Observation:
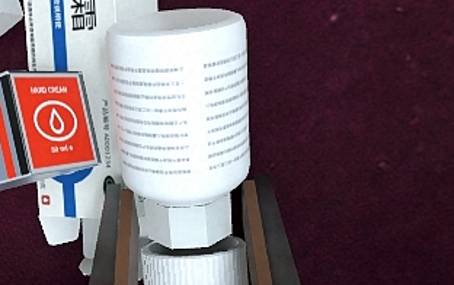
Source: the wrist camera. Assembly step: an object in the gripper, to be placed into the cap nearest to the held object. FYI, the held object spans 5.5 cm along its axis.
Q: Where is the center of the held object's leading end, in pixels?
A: (189,227)
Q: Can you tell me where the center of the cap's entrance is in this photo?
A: (193,244)
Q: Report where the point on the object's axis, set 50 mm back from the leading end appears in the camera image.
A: (175,42)
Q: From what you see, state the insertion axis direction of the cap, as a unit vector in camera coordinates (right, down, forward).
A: [0.09, 0.99, 0.14]
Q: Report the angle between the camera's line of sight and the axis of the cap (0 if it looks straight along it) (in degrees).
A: 78°
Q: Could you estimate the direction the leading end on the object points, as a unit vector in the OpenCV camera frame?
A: [0.10, 0.90, 0.42]
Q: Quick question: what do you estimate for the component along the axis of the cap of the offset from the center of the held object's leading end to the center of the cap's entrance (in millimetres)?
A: 5.7 mm
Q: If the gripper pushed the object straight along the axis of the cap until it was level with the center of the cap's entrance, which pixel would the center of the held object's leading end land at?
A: (191,248)
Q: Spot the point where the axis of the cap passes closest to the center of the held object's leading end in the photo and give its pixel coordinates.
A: (191,224)
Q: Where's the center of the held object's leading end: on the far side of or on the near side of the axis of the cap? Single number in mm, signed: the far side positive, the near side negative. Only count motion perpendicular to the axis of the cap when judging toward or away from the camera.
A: -4.2
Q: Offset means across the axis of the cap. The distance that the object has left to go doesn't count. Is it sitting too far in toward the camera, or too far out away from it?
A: Too far in toward the camera
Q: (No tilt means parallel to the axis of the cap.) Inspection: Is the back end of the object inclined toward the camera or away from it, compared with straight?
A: The back end is inclined 17° toward the camera.
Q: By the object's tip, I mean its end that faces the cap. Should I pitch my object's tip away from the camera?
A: No.
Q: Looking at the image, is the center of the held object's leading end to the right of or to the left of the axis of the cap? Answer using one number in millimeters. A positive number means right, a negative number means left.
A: -0.5
